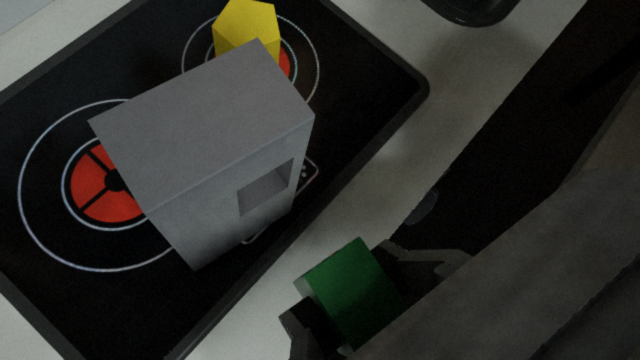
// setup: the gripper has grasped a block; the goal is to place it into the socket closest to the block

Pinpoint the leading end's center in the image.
(323, 260)
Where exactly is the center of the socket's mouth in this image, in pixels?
(265, 189)
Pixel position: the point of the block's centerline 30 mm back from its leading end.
(365, 323)
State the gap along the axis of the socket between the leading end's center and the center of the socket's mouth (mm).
39.9 mm
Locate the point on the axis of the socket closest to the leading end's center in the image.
(317, 265)
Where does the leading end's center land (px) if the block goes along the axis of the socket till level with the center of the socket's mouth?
(269, 182)
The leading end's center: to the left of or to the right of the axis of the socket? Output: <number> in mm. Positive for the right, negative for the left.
3.2
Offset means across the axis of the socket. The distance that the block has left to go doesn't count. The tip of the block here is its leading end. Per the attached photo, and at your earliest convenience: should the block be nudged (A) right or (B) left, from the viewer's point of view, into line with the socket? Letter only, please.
B
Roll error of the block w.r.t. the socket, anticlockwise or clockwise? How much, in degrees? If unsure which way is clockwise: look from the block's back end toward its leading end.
0 degrees
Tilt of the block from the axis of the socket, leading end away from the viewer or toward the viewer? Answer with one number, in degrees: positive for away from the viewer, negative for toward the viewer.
-4
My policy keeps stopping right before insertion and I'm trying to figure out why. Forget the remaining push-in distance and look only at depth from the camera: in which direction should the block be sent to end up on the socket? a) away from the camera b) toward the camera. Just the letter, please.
a
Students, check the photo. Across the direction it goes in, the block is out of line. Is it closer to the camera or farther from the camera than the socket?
Closer
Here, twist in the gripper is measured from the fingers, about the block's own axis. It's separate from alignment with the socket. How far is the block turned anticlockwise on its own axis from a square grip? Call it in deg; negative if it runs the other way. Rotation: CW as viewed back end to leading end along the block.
1
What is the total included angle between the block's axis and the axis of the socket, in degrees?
4 degrees
